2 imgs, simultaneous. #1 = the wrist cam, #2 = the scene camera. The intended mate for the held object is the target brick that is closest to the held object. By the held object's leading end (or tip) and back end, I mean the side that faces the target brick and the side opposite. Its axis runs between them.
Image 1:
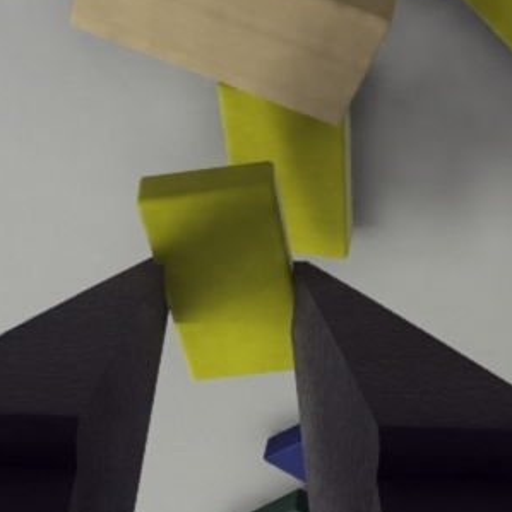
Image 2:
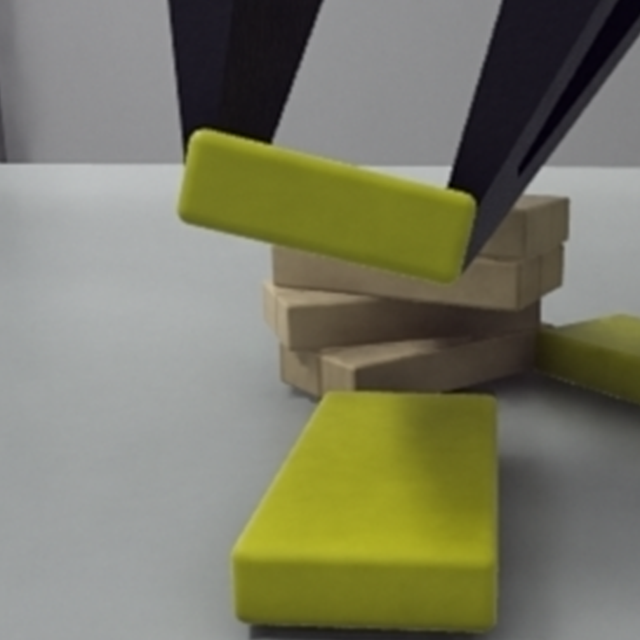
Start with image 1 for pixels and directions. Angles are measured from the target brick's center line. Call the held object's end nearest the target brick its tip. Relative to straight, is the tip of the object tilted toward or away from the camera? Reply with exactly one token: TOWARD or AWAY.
AWAY
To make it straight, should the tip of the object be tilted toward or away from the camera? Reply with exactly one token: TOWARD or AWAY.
TOWARD
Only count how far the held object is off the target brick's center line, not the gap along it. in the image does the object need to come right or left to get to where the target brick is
right
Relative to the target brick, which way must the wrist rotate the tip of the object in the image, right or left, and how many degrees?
Right, 10 degrees
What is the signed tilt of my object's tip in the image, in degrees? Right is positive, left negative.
-10°
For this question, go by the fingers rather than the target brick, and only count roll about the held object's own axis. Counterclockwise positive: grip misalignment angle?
+12°
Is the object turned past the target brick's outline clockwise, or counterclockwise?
counterclockwise
